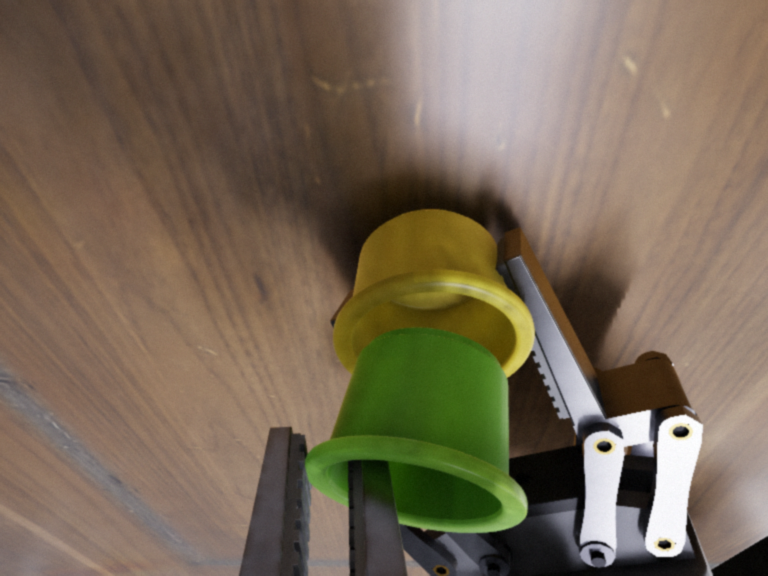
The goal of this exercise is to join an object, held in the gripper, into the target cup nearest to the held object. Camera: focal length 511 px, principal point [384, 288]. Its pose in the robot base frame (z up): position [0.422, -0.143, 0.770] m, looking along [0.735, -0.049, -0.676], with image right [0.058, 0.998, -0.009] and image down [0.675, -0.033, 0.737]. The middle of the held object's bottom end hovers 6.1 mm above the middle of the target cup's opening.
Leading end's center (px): [432, 366]
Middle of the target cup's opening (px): [432, 348]
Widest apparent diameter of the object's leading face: 138 px
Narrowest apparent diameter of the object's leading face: 69 px
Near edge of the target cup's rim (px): [428, 293]
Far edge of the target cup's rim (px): [435, 391]
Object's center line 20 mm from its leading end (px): [420, 437]
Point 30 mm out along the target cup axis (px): [439, 452]
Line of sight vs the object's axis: 59.9°
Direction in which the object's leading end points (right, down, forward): [0.20, -0.77, 0.61]
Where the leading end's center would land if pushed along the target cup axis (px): [431, 347]
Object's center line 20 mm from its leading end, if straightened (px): [436, 436]
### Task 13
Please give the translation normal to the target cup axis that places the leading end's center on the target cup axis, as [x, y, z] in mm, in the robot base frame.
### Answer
[0.2, 0.3, 0.0]
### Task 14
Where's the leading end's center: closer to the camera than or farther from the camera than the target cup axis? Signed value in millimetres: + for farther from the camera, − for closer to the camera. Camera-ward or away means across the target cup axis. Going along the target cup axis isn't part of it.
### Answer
-0.2
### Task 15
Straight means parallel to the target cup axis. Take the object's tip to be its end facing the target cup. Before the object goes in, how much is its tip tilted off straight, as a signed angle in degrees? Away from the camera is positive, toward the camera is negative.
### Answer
-2.9°
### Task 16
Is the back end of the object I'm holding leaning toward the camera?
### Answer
No.
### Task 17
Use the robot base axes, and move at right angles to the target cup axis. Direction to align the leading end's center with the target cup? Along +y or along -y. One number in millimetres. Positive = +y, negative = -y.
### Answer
0.3
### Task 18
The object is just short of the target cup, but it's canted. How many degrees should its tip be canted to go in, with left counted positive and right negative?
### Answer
+11.3°
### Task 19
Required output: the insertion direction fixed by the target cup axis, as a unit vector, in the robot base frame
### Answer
[0.00, 0.00, -1.00]
